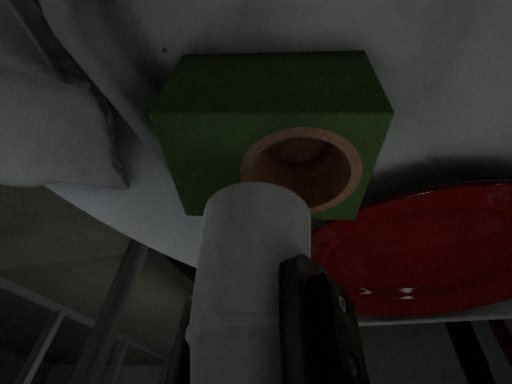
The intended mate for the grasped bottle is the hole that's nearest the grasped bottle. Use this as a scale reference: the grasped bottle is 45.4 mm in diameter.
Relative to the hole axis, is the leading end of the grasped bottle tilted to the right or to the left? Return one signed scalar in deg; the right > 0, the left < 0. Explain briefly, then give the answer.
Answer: Leading end at (257, 218)
50 mm back along its center line: (248, 347)
If it were straight, that would be at (246, 347)
The difference has a component of 2.0 px to the right
At about 3.21 px/mm, that's 2.0 / 3.21 = 0.6 mm
Its back end leans asin(0.6 / 50) = 1° that way, so its leading end points to the left
Answer: -1
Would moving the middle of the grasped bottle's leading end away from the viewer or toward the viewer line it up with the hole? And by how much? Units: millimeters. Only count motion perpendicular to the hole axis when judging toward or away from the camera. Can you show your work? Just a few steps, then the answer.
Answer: Leading end at (257, 218), hole at (299, 177)
Gap along the axis ≈ 22.3 mm
Pushed straight in, it lands at (260, 181)
Its miss has a component of 4.2 px away from the viewer
Scale that way ≈ 1.48 px/mm
Offset = 4.2 / 1.48 = 2.8 mm
Answer: 2.8 mm toward
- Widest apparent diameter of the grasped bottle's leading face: 106 px
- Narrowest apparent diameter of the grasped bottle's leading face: 65 px
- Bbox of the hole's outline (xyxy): [250, 137, 350, 208]
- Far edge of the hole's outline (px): (296, 208)
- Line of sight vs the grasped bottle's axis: 53°
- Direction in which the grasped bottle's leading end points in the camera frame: [0.06, -0.73, 0.68]
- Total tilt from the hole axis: 1°
